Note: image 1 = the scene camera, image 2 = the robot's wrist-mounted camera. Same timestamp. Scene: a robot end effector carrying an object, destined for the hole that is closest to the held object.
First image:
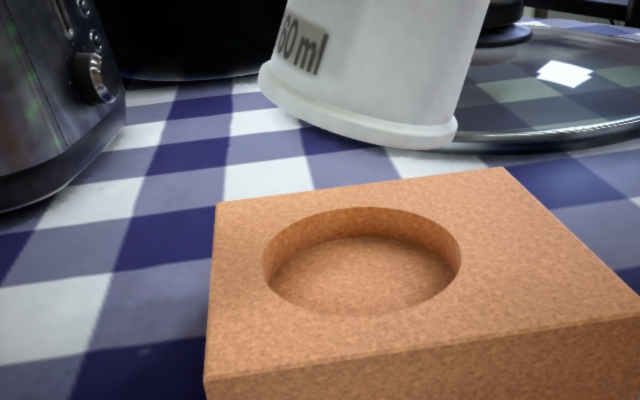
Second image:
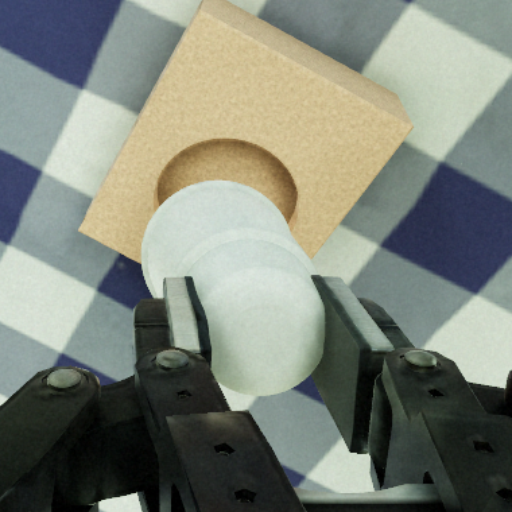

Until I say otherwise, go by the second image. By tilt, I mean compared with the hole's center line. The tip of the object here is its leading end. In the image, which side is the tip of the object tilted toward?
Left
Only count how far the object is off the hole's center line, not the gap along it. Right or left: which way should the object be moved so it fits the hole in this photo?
right
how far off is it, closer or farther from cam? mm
closer, 1.9 mm
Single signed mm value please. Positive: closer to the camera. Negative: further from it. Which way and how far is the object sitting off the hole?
1.9
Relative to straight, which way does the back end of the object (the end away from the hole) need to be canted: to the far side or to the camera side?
Far side
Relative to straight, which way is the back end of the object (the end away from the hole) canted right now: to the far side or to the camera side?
Camera side
